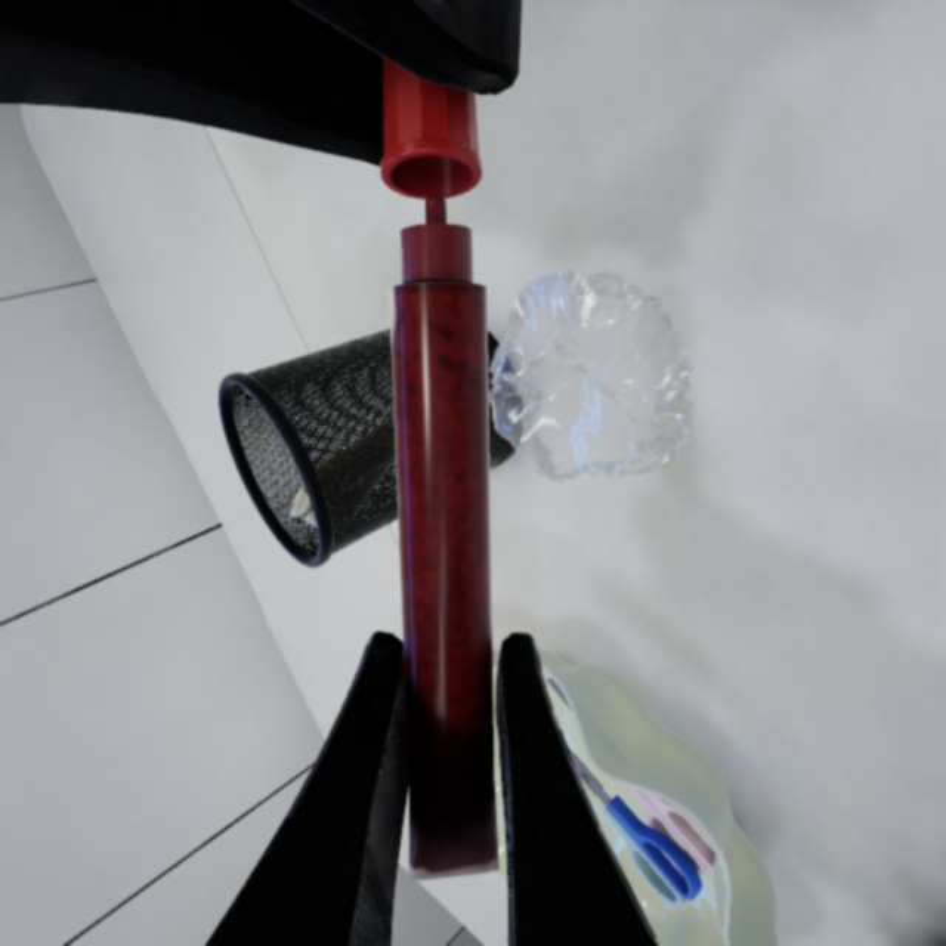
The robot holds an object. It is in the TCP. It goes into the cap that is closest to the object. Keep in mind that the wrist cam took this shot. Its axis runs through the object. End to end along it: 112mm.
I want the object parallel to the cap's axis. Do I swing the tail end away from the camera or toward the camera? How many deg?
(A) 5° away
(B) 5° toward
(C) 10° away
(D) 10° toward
D
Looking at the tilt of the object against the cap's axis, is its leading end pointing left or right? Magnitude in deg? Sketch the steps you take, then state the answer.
Leading end at (435, 193)
50 mm back along its center line: (444, 530)
If it were straight, that would be at (448, 540)
The difference has a component of 2.8 px left
At about 6.65 px/mm, that's 2.8 / 6.65 = 0.4 mm
Its tail end leans asin(0.4 / 50) = 0° that way
Answer: 0°
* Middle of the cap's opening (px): (431, 177)
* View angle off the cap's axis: 64°
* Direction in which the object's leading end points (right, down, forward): [-0.02, -0.99, -0.17]
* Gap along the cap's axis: 2.3 mm
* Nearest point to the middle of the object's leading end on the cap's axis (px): (432, 193)
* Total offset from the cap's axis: 0.4 mm
